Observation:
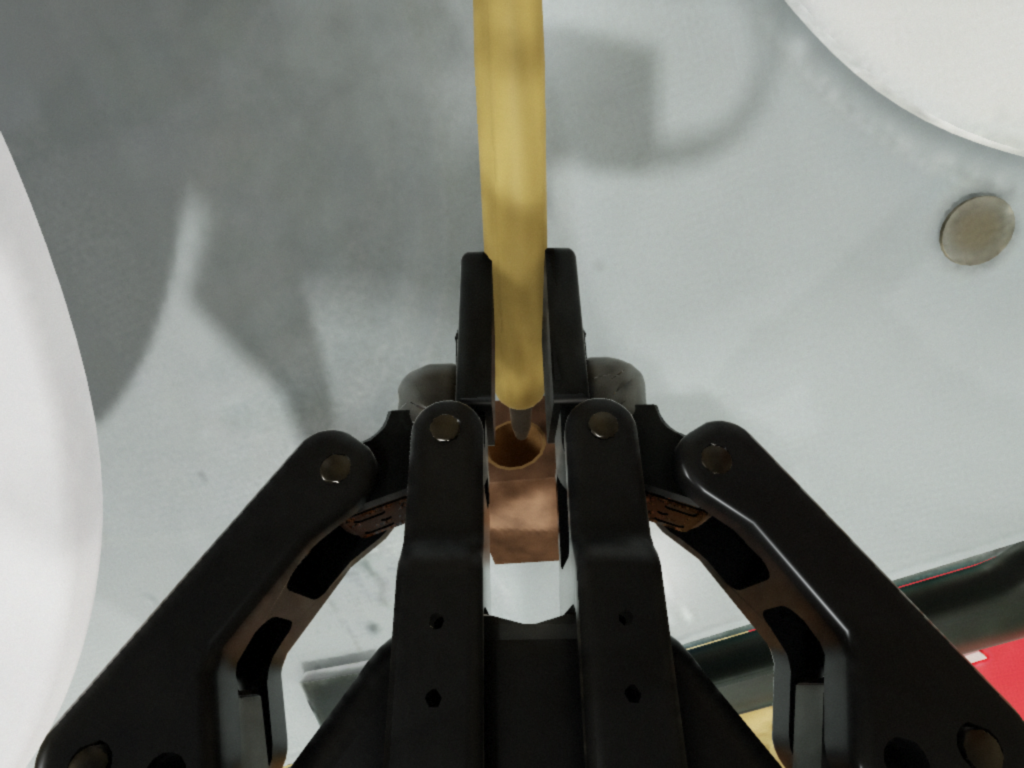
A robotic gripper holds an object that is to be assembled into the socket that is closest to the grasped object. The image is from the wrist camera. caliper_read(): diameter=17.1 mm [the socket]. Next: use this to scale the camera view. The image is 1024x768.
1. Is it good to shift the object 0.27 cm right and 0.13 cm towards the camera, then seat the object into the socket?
No. That move goes the wrong way. Swing the object's rear end 8° left, pivoting on its leading end. Shift the object 0.27 cm left and 0.13 cm towards the camera. Then slide it straight in.

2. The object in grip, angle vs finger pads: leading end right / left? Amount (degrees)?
2° right

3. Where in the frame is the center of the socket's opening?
(514, 443)

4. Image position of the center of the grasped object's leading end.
(521, 435)

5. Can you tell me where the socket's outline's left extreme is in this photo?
(486, 451)

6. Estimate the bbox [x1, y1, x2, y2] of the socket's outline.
[486, 421, 542, 467]

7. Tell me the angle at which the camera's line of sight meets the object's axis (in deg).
39

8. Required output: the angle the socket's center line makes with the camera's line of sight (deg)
40

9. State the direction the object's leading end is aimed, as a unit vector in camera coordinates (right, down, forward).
[0.03, 0.70, 0.71]

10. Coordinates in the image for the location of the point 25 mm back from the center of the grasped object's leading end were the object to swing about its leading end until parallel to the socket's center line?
(506, 377)

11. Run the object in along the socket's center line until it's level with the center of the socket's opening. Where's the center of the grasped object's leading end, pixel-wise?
(522, 438)

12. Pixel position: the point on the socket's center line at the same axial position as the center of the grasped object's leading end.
(513, 441)
